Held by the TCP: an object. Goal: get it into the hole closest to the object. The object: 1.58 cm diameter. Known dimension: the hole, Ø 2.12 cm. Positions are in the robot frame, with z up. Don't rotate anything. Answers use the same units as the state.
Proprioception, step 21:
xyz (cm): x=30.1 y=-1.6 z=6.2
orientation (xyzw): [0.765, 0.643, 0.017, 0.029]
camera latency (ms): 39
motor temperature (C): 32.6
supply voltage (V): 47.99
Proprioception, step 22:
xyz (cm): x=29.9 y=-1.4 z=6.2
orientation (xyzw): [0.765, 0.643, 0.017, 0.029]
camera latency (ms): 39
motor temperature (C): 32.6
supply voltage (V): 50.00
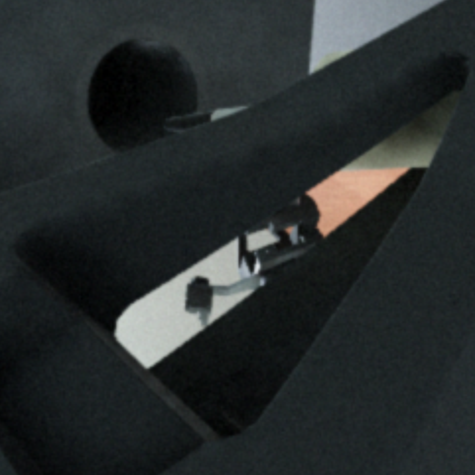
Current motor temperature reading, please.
32.6 C

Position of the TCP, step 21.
x=30.1 y=-1.6 z=6.2
